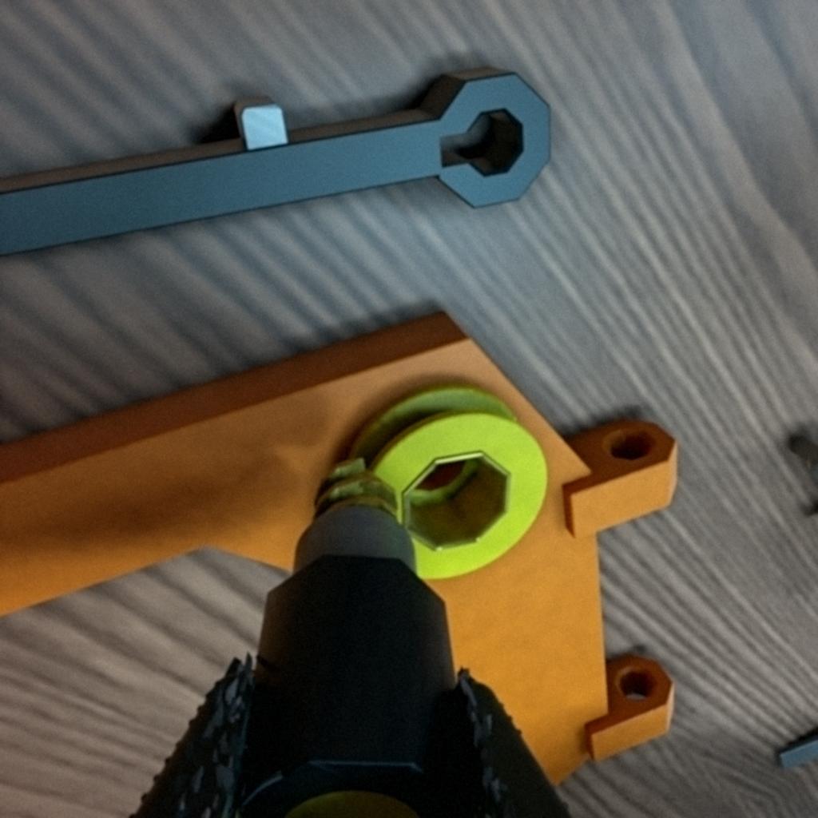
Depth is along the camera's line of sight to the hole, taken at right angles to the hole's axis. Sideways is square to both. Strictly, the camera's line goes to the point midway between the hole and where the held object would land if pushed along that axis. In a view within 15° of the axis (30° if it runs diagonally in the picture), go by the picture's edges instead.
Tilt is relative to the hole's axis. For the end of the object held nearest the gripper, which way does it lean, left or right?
left
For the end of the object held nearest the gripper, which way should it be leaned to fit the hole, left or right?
right
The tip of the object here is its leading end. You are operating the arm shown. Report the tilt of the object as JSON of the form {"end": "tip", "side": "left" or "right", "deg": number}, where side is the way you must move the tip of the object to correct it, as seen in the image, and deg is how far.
{"end": "tip", "side": "left", "deg": 12.1}
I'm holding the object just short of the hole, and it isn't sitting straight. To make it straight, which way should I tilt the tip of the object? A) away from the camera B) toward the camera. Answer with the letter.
B
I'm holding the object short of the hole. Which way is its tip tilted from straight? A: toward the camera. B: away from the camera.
B
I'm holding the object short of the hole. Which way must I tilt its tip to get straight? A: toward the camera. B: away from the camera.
A
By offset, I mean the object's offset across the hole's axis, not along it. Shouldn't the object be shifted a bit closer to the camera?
No
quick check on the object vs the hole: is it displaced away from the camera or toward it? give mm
toward the camera, 16.3 mm
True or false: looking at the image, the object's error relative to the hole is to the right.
False
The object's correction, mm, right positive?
13.4 mm
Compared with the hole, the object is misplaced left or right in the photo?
Left
